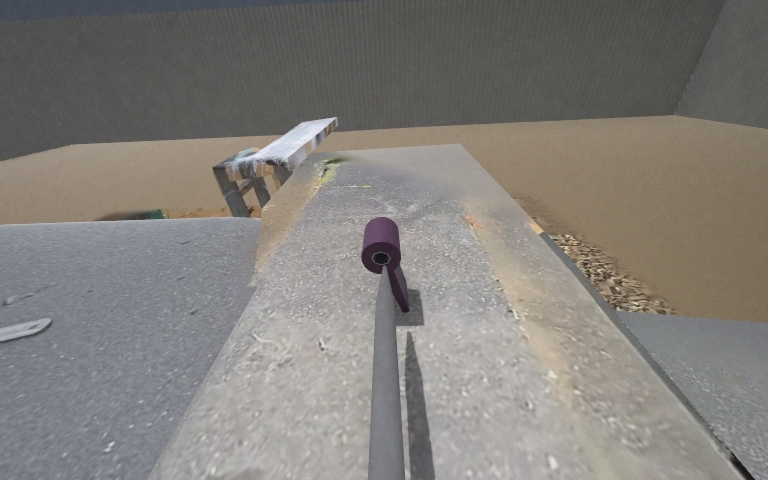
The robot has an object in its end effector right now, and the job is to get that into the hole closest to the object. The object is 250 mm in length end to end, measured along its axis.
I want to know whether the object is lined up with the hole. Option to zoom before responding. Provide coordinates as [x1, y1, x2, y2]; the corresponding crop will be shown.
[340, 220, 440, 320]
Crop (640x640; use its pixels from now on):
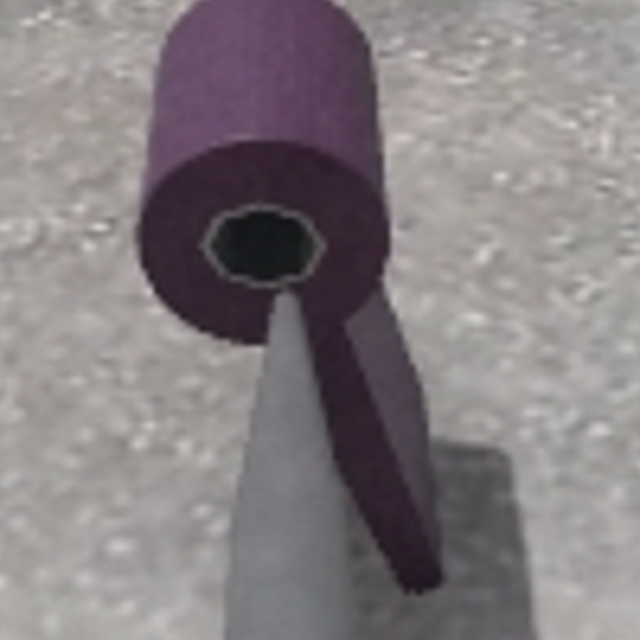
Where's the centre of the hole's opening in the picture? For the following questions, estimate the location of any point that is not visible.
(263, 246)
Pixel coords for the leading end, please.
(286, 301)
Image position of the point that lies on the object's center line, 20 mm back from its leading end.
(287, 472)
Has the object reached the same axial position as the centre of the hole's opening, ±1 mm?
no
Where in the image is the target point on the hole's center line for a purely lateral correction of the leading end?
(262, 283)
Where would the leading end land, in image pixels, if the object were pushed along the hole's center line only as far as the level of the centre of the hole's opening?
(286, 263)
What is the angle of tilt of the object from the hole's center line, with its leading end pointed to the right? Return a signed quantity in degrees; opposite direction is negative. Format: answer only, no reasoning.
0
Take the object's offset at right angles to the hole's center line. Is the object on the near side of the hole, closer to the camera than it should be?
No
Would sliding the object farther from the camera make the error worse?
Yes
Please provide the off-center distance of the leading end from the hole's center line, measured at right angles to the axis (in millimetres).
2.6 mm
